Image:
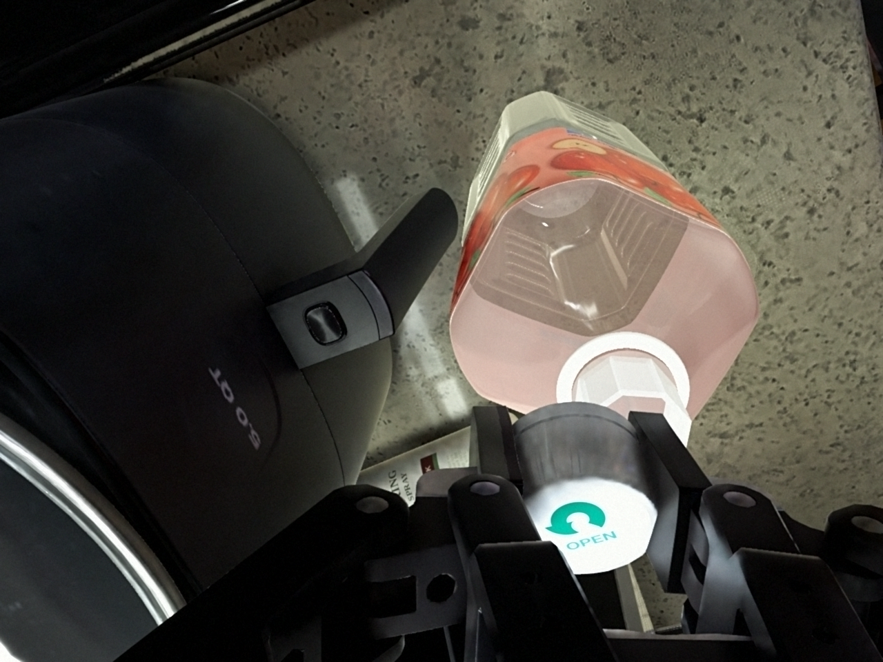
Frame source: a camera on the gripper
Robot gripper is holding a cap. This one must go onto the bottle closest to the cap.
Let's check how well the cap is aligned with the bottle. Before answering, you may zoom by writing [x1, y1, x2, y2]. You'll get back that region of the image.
[410, 262, 810, 662]
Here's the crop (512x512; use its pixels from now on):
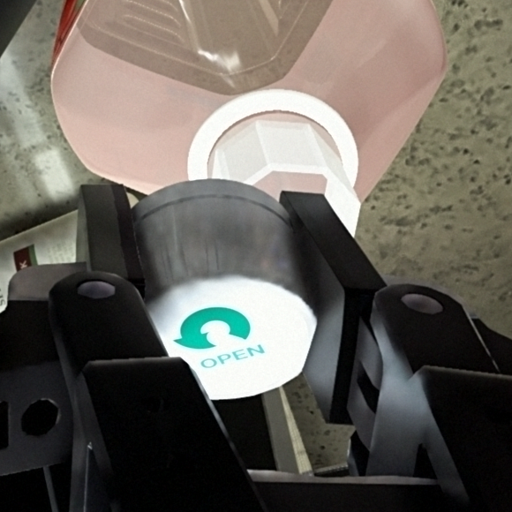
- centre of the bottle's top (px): (288, 223)
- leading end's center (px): (203, 246)
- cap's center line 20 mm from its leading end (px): (218, 339)
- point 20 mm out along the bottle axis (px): (311, 291)
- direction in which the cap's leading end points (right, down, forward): [0.03, -0.59, 0.81]
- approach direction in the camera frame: [0.07, -0.40, 0.91]
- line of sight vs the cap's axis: 46°
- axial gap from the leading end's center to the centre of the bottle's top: 6.6 mm
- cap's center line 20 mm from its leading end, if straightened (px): (215, 318)
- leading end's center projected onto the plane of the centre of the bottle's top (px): (200, 225)
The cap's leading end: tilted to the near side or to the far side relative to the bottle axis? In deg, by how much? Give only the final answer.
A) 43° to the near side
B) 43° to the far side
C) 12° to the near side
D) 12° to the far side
C
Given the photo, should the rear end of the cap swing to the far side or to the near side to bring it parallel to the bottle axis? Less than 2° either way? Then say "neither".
near side
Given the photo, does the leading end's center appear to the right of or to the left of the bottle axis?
left
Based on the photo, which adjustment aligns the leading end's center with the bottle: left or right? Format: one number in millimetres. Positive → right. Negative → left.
15.2
